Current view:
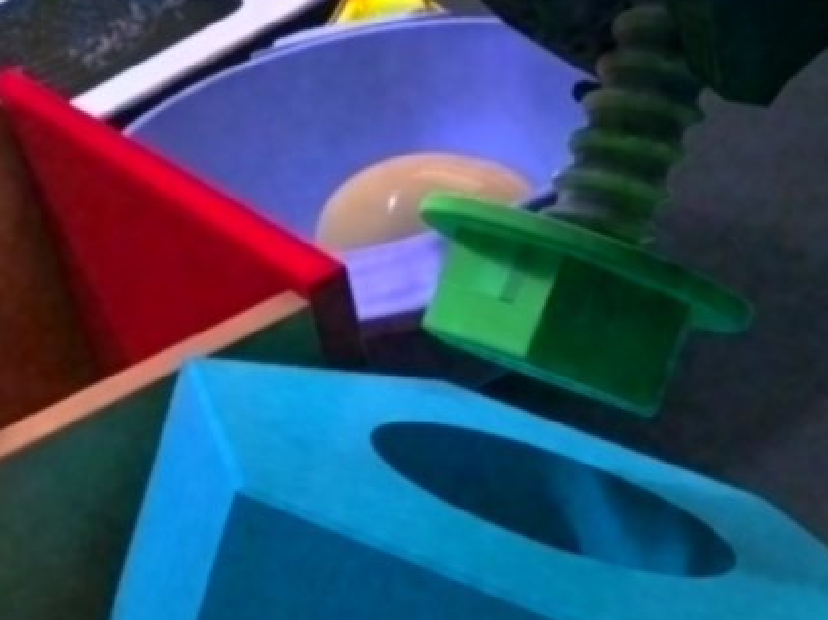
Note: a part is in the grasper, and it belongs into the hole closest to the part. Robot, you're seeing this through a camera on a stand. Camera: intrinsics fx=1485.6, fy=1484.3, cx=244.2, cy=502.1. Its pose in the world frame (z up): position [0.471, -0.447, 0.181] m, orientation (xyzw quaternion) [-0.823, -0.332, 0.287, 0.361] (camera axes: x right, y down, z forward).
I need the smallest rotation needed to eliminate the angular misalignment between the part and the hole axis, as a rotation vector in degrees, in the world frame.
[10, 4, -4]
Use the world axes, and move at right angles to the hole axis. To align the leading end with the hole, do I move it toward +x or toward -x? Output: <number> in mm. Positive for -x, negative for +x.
-7.9
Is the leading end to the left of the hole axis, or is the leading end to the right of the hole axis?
Left
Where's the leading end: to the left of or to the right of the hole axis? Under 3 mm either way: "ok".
Left
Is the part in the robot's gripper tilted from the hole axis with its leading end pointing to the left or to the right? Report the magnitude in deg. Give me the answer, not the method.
Left, 1 degree
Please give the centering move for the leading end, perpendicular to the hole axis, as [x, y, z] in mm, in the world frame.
[7.9, -2.1, 0.7]
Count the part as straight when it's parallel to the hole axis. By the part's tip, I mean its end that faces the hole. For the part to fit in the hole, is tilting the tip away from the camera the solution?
Yes
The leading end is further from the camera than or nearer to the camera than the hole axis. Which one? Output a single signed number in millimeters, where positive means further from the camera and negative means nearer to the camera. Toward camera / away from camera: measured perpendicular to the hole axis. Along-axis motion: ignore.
6.4
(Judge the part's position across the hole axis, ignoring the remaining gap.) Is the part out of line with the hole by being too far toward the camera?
No
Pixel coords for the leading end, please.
(538, 373)
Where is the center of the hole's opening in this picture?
(550, 492)
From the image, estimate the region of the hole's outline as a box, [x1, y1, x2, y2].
[370, 422, 736, 577]
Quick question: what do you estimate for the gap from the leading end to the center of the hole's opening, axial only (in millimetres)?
9.7 mm
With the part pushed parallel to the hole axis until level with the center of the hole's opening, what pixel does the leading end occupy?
(506, 461)
